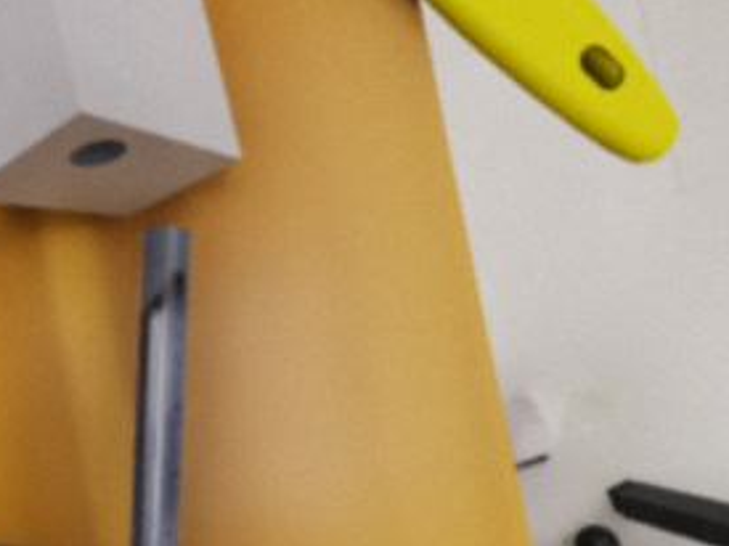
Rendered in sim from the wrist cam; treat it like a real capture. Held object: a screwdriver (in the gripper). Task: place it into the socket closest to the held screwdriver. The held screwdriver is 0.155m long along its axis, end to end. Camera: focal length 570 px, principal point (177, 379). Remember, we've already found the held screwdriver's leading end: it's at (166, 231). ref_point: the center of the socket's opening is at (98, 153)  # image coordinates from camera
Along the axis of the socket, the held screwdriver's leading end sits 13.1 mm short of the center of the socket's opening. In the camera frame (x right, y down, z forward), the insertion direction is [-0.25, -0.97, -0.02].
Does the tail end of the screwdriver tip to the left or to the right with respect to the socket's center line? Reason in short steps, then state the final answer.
Leading end at (166, 231)
30 mm back along its center line: (158, 440)
If it were straight, that would be at (217, 433)
The difference has a component of 59.2 px to the left
At about 6.92 px/mm, that's 59.2 / 6.92 = 8.6 mm
Its tail end leans asin(8.6 / 30) = 17° that way, so its leading end points to the right
Answer: Left
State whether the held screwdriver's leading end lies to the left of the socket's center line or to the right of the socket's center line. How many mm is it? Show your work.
Leading end at (166, 231), socket at (98, 153)
Gap along the axis ≈ 13.1 mm
Pushed straight in, it lands at (143, 142)
Its miss has a component of 46.7 px to the right
Scale that way ≈ 6.99 px/mm
Offset = 46.7 / 6.99 = 6.7 mm
Answer: 6.7 mm right
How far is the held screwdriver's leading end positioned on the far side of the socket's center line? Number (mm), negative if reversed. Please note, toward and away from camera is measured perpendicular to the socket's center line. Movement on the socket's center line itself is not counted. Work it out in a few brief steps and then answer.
Leading end at (166, 231), socket at (98, 153)
Gap along the axis ≈ 13.1 mm
Pushed straight in, it lands at (143, 142)
Its miss has a component of 0.4 px further from the camera
Scale that way ≈ 2.79 px/mm
Offset = 0.4 / 2.79 = 0.1 mm
Answer: 0.1
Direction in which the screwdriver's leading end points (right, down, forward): [0.04, -1.00, -0.02]
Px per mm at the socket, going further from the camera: 2.8
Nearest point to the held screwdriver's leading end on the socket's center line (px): (121, 243)
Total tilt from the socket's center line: 17 deg
